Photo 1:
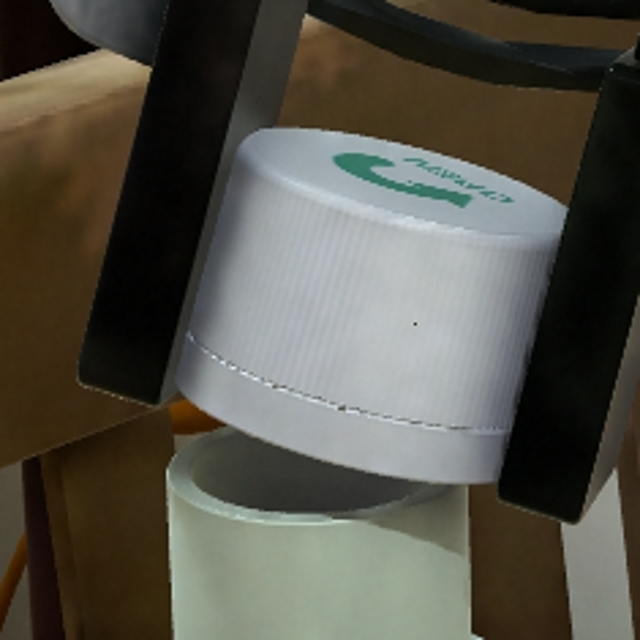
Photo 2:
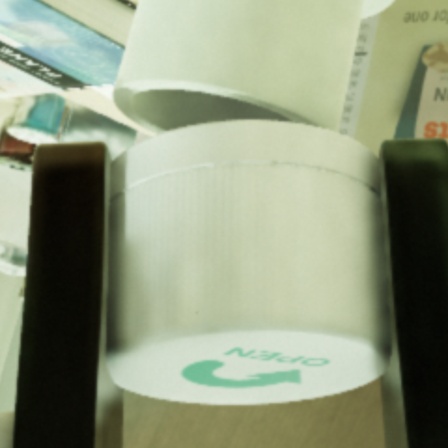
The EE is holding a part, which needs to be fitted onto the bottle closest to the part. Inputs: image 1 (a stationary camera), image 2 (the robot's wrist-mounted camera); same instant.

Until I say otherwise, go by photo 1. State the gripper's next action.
Tilt the part's tail end 16° left and 6° to the near side, pivoting on its leading end. Shift the part 0.0029 m left and 0.0030 m to the far side. Then slide it straight on.
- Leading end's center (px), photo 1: [350, 418]
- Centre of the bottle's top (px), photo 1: [317, 464]
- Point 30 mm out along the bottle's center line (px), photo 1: [305, 119]
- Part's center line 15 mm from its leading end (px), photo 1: [395, 246]
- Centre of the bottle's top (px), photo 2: [222, 126]
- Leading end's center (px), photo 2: [244, 181]
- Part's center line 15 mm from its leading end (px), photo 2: [247, 315]
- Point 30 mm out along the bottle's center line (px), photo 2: [155, 406]
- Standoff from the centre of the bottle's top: 0.0050 m
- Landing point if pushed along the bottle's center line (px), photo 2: [254, 138]
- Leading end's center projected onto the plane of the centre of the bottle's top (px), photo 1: [352, 476]
